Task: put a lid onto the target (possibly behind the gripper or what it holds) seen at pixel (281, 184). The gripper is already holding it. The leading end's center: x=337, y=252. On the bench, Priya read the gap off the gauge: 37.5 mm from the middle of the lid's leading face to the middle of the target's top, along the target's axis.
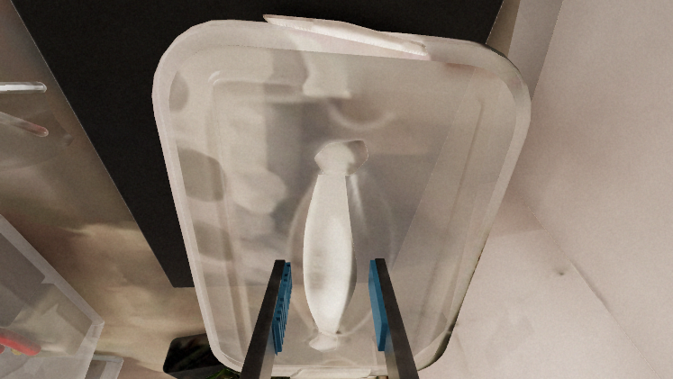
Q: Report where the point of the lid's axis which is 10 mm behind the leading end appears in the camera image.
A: x=337, y=263
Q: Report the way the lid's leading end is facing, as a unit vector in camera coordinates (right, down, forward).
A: [-0.04, -0.48, 0.88]
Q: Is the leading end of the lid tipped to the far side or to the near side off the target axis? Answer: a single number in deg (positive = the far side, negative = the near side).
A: 15
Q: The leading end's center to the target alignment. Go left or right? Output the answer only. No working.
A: left
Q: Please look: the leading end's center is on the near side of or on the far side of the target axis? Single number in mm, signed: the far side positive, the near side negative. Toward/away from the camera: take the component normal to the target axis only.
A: 27
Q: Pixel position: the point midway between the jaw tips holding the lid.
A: x=330, y=272
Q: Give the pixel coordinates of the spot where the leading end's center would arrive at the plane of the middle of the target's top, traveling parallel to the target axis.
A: x=333, y=211
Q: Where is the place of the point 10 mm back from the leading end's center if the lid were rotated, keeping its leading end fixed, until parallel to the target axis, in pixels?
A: x=338, y=265
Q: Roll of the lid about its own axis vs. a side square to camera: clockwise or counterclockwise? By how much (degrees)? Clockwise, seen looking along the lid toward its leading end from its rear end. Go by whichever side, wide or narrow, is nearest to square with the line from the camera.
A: 4 degrees clockwise
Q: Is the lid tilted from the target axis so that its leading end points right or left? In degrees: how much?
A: 4 degrees right
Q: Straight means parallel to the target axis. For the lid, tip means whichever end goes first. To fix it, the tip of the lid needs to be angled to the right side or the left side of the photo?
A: It needs to be angled to the left side.
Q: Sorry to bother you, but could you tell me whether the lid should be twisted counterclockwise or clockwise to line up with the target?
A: Clockwise
